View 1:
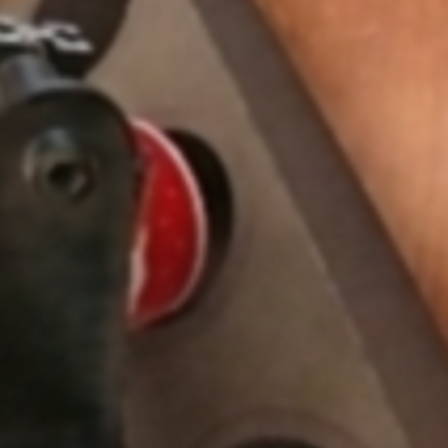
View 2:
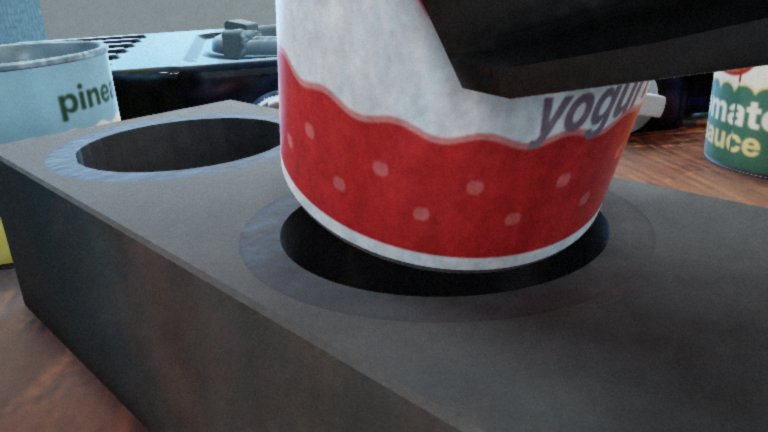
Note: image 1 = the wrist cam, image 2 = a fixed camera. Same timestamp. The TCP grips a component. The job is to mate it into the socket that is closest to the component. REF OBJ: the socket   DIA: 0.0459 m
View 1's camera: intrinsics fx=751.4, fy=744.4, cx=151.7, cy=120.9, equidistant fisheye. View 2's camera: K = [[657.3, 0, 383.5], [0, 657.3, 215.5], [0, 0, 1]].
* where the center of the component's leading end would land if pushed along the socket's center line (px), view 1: (153, 226)

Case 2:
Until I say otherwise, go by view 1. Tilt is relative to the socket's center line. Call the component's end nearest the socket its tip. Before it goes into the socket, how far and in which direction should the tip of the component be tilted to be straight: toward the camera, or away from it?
8° toward the camera

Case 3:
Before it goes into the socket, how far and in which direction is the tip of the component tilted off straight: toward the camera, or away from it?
8° away from the camera
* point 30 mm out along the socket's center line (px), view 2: (437, 1)
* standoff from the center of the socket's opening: 8.4 mm
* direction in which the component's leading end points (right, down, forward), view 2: [-0.08, 0.75, 0.65]
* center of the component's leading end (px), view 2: (440, 163)
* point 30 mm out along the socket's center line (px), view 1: (44, 200)
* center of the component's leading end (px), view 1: (125, 219)
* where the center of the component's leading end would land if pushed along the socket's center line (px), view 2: (441, 219)

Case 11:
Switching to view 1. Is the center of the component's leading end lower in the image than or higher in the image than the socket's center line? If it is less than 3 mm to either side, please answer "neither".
neither

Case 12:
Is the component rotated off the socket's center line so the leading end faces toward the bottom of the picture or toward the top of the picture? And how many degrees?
20° up

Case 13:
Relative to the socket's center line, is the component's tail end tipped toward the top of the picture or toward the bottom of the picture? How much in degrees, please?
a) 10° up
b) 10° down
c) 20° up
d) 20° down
d
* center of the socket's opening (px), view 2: (441, 220)
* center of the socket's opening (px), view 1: (152, 228)
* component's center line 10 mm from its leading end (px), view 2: (451, 100)
